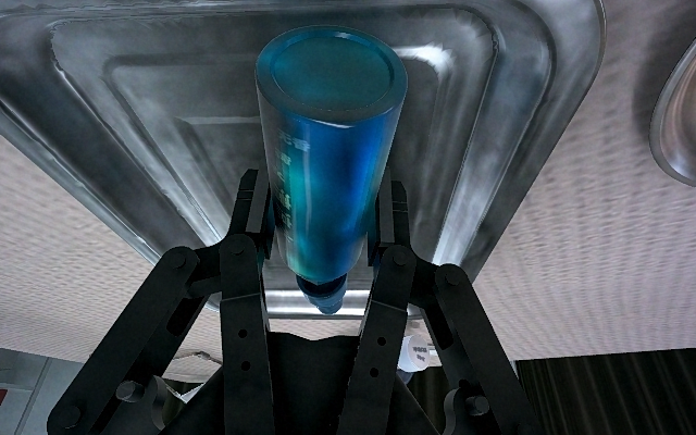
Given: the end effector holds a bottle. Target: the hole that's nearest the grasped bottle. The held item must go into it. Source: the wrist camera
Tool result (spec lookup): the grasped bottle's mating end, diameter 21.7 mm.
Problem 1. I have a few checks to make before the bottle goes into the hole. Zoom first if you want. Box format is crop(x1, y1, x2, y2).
crop(260, 170, 410, 320)
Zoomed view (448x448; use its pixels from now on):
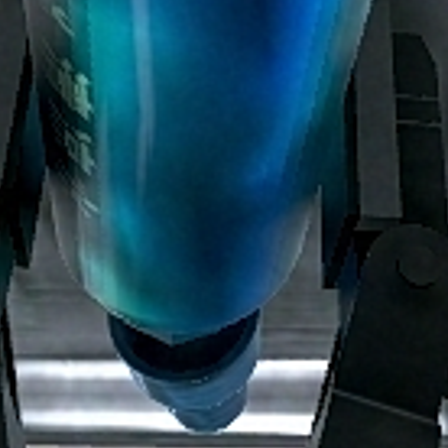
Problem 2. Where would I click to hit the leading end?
(176, 283)
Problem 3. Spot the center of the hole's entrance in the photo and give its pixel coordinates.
(183, 309)
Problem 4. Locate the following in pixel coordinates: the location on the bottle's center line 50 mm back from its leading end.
(187, 137)
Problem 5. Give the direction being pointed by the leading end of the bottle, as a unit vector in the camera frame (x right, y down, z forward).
[-0.09, 0.52, 0.85]
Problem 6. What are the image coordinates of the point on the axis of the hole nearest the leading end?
(175, 282)
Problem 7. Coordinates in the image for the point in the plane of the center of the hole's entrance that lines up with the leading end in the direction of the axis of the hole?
(184, 310)
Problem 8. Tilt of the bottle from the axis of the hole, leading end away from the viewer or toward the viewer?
Away
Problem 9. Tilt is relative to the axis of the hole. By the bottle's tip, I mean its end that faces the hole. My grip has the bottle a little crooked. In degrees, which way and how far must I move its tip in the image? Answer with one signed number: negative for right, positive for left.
-8°
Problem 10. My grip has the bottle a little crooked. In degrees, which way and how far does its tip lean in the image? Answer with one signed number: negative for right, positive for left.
8°
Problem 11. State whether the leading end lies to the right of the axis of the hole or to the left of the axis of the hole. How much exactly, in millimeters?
0 mm
